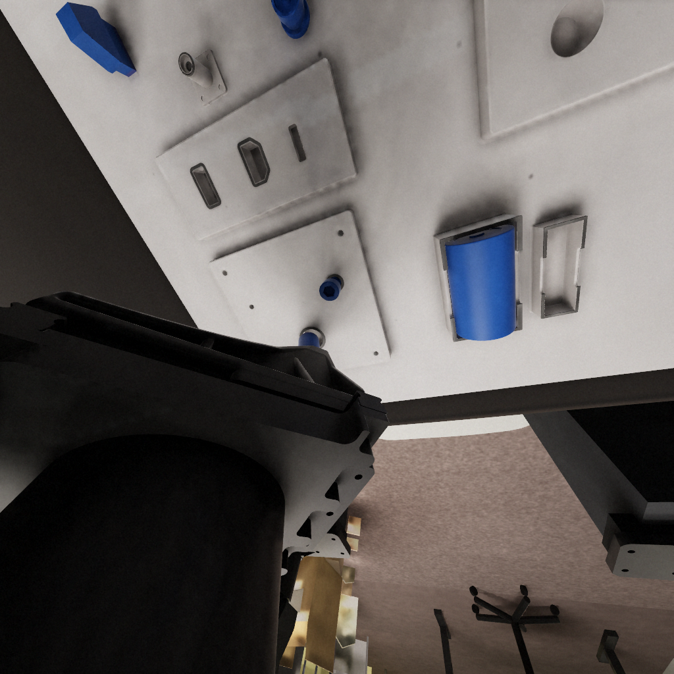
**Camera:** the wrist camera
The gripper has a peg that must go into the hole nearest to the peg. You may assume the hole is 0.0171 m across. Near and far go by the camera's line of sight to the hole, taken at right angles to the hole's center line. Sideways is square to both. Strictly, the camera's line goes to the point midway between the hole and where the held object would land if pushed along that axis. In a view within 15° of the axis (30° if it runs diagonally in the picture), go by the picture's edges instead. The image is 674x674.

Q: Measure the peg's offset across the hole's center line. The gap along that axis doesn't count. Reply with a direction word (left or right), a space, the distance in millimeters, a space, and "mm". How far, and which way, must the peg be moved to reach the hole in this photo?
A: right 2 mm
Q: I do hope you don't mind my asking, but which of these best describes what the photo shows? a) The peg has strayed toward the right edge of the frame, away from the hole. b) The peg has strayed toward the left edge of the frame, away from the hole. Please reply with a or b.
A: b
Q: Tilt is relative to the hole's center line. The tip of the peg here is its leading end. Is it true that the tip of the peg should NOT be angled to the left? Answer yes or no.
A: yes
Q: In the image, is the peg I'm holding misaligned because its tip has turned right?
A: No
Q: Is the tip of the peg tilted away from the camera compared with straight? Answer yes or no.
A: yes
